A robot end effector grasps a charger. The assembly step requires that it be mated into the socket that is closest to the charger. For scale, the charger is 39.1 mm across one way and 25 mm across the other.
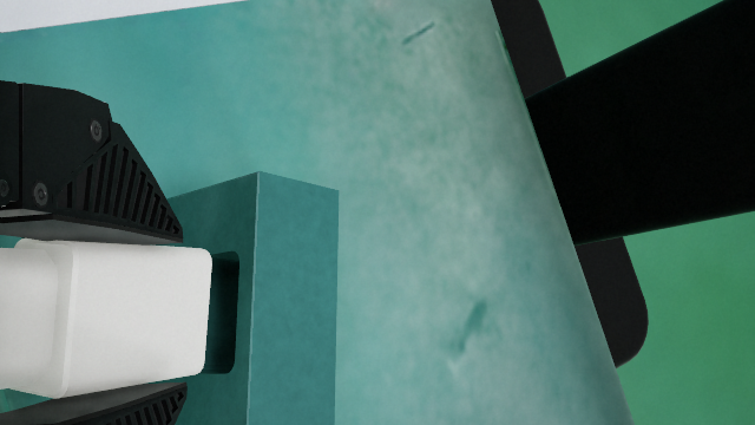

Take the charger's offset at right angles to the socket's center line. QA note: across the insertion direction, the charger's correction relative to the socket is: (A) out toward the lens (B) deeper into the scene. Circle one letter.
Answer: B

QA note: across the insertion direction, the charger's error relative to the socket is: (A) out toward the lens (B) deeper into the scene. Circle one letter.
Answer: A

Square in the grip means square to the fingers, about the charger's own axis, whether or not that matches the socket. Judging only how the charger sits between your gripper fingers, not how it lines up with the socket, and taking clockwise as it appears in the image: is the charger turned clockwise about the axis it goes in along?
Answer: Yes

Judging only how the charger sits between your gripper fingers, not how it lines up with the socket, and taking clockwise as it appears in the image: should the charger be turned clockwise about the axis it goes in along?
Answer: No

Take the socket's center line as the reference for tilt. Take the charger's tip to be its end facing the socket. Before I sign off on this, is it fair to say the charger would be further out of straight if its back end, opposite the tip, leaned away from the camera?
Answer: No

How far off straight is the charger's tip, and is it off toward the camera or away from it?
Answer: 17°, away from the camera

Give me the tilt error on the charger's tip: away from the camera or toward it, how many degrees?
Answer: Away from the camera, 17°

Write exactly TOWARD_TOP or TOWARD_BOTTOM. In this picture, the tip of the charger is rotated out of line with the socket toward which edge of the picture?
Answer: TOWARD_TOP

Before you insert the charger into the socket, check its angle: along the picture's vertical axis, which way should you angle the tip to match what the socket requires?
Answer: Down

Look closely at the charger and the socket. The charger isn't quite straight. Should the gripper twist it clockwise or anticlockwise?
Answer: anticlockwise

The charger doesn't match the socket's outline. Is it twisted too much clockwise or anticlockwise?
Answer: clockwise
